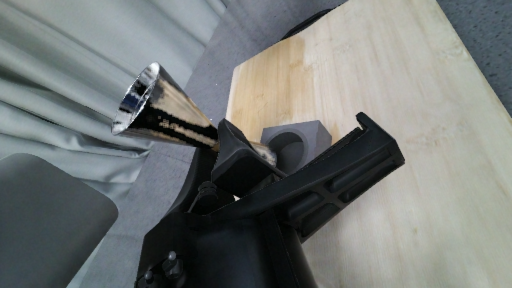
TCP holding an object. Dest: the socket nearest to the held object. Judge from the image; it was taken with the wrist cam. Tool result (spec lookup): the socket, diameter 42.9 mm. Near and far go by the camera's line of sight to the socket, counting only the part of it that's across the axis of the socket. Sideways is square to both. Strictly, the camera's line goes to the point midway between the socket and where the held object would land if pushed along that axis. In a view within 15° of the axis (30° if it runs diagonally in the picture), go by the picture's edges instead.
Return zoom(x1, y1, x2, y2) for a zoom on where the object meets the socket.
zoom(120, 10, 360, 250)
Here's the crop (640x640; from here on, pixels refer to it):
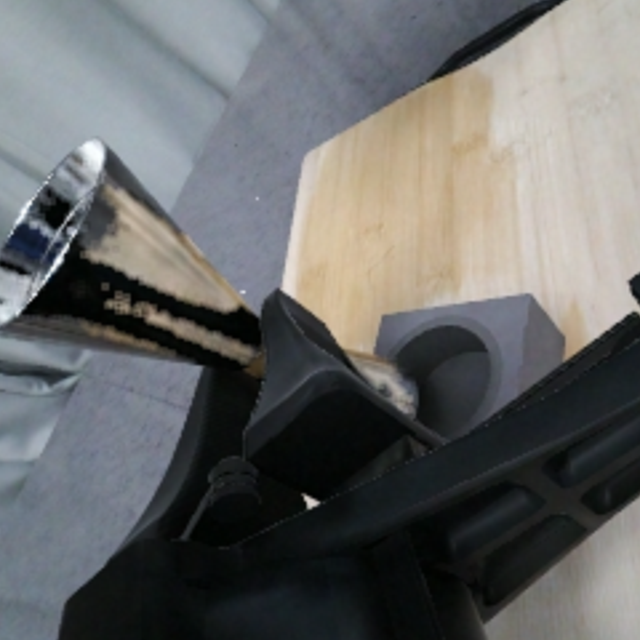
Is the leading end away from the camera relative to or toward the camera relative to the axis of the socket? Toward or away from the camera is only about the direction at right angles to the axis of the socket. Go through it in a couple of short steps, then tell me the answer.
Leading end at (367, 411), socket at (433, 381)
Gap along the axis ≈ 6.8 mm
Pushed straight in, it lands at (379, 417)
Its miss has a component of 24.4 px away from the camera
Scale that way ≈ 2.18 px/mm
Offset = 24.4 / 2.18 = 11.2 mm
So: away
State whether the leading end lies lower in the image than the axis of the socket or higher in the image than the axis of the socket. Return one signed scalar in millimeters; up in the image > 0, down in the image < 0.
-21.1
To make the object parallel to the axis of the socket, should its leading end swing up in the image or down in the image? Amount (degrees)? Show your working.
Leading end at (367, 411)
50 mm back along its center line: (262, 353)
If it were straight, that would be at (264, 348)
The difference has a component of 5.2 px down in the image
At about 3.51 px/mm, that's 5.2 / 3.51 = 1.5 mm
Its back end leans asin(1.5 / 50) = 2° that way, so its leading end points up in the image
So: 2° down
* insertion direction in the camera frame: [0.60, 0.42, 0.68]
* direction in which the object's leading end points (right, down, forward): [0.61, 0.39, 0.69]
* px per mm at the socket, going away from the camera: 2.3
